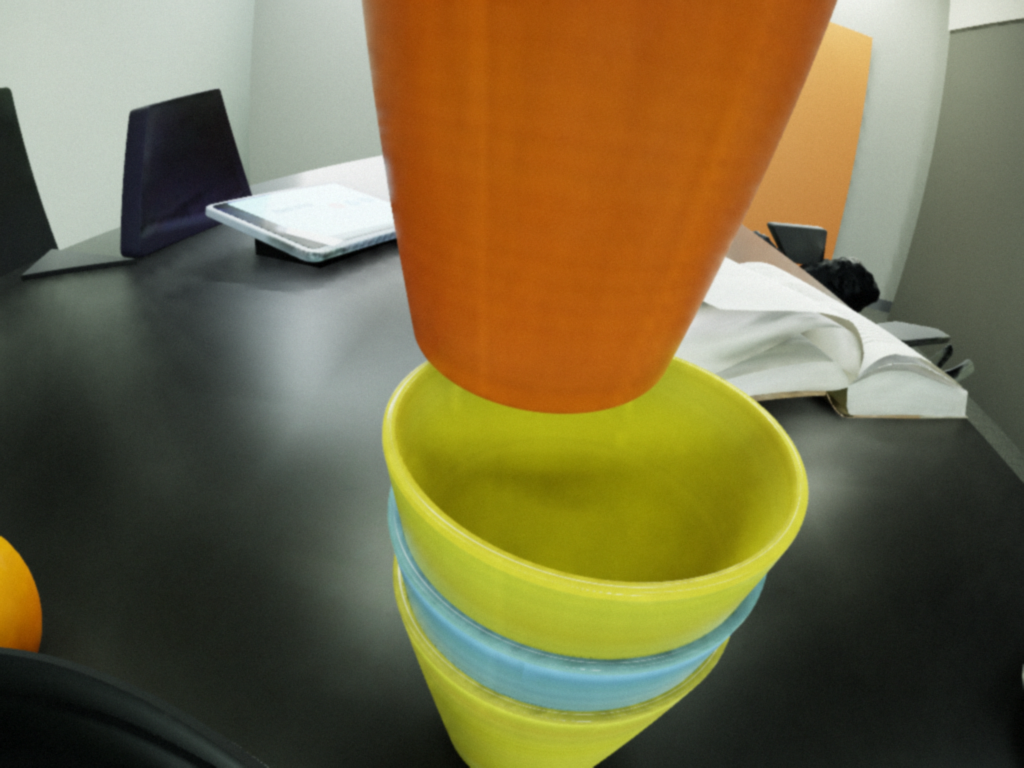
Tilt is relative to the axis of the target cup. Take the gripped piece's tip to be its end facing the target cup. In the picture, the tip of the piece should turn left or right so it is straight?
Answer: right
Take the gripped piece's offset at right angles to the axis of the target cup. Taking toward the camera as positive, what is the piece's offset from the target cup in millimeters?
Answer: -23.3 mm
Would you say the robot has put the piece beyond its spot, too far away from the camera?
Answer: Yes
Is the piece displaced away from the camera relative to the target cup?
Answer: Yes
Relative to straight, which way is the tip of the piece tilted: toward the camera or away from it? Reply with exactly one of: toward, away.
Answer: away
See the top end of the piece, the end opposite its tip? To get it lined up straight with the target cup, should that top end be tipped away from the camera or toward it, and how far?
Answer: Away from the camera, 11 degrees.
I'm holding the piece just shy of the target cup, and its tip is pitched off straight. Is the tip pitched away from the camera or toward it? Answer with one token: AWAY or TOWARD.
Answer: AWAY
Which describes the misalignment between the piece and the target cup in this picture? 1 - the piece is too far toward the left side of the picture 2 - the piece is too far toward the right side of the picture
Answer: 1
